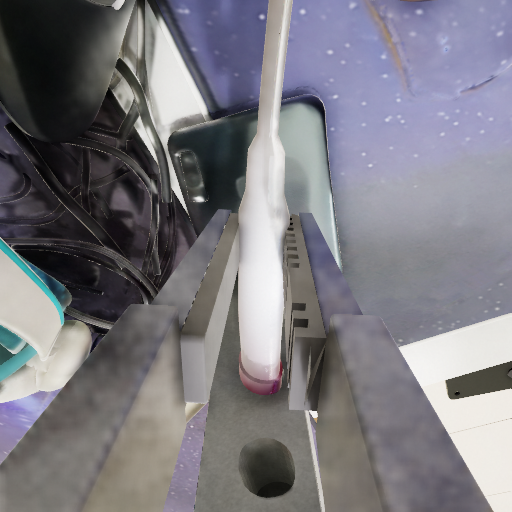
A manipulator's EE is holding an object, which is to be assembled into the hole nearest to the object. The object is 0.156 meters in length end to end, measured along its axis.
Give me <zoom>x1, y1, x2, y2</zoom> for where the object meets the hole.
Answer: <zoom>110, 210, 330, 430</zoom>
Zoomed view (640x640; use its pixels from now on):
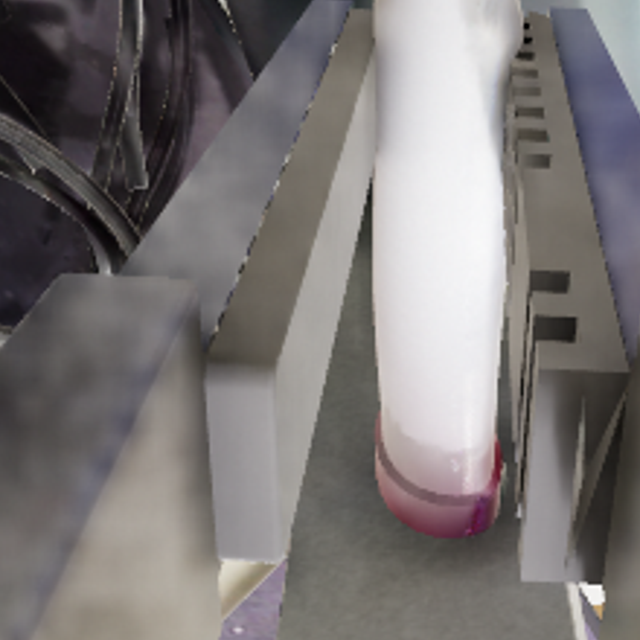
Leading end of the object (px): [437, 481]
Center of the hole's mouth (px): [443, 475]
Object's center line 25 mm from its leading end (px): [444, 332]
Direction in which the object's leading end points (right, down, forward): [-0.02, 0.82, 0.57]
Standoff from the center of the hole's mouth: 4.3 mm
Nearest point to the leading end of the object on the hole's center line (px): [436, 449]
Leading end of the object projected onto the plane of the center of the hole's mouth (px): [445, 508]
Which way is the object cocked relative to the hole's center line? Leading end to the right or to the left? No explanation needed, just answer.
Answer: Left
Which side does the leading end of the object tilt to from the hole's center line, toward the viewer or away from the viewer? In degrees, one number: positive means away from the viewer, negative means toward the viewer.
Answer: +12
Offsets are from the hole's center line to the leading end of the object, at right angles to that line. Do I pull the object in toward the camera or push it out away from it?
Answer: Push it out away from the camera, 5.3 mm.
